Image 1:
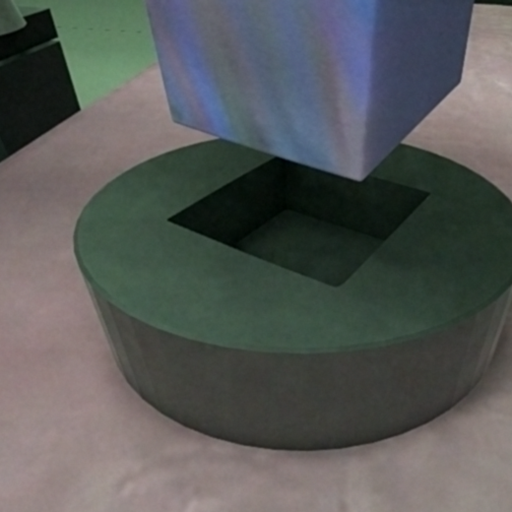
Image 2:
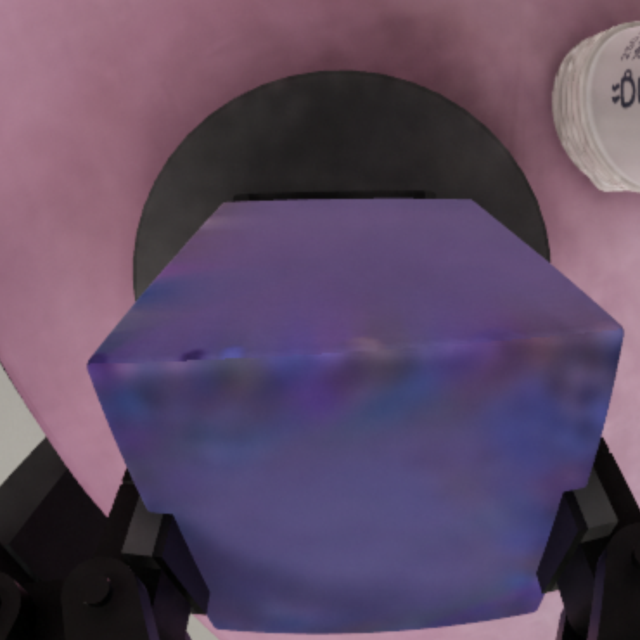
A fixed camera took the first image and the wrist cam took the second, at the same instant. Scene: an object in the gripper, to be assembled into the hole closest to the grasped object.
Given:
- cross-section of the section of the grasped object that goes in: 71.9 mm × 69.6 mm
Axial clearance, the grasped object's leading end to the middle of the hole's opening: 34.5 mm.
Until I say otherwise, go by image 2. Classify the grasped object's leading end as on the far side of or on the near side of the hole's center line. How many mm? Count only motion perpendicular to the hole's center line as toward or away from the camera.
Near side, 3 mm
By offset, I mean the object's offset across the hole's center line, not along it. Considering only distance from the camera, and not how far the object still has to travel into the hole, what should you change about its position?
Move it farther from the camera
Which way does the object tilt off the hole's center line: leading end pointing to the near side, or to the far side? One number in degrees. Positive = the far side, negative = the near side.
-6
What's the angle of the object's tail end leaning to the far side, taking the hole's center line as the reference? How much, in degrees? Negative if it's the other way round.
6
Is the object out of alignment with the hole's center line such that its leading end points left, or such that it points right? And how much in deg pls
Left, 1°
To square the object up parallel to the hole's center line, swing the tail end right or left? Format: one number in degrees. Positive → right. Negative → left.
-1
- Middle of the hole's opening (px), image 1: (305, 206)
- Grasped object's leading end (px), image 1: (322, 103)
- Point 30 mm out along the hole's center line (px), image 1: (304, 118)
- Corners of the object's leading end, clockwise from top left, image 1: (162, 124), (296, 49), (468, 84), (361, 184)
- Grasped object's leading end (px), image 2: (353, 322)
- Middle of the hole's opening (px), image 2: (339, 297)
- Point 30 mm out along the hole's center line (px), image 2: (337, 327)
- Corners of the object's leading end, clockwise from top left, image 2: (221, 201), (481, 197), (460, 418), (248, 422)
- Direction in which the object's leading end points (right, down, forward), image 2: [-0.02, -0.37, 0.93]
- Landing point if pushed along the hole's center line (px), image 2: (353, 289)
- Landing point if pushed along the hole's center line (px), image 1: (321, 207)
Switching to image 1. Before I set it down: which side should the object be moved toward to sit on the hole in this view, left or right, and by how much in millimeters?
Left, 6 millimeters
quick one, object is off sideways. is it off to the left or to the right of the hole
to the right
